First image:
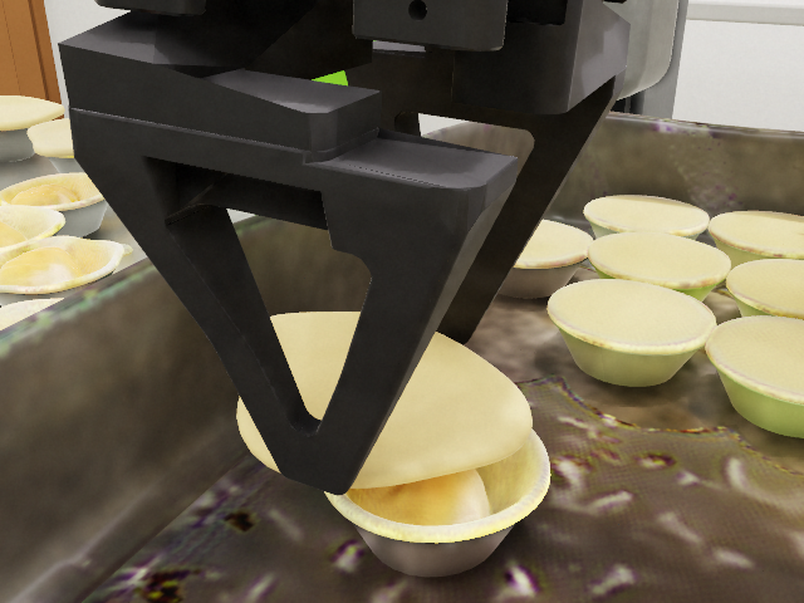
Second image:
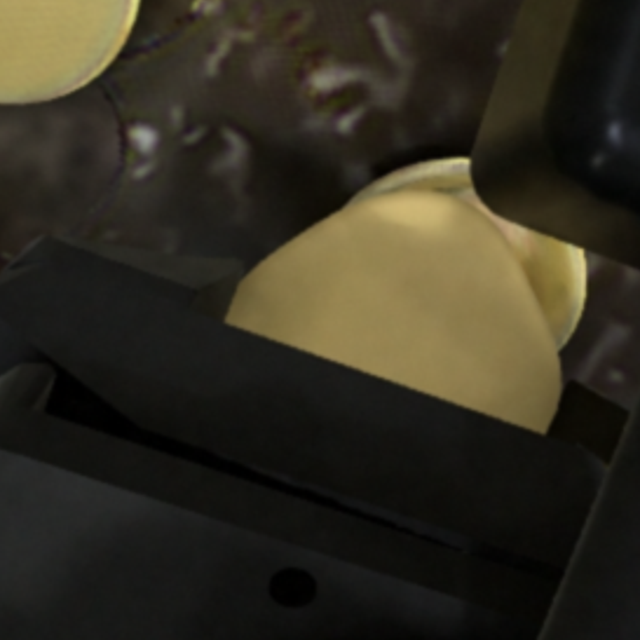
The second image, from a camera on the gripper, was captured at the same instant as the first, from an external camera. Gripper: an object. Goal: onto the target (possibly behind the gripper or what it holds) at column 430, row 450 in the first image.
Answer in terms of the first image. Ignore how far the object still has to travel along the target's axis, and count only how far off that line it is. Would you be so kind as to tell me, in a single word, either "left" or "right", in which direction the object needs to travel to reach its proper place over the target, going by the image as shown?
right

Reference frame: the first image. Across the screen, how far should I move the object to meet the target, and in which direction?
11.3 mm to the right

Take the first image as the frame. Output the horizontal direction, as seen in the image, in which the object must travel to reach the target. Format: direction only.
right

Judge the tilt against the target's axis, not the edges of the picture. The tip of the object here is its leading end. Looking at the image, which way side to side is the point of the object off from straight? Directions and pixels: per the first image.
Left

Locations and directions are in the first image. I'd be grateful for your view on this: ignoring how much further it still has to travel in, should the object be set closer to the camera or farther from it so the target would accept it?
closer
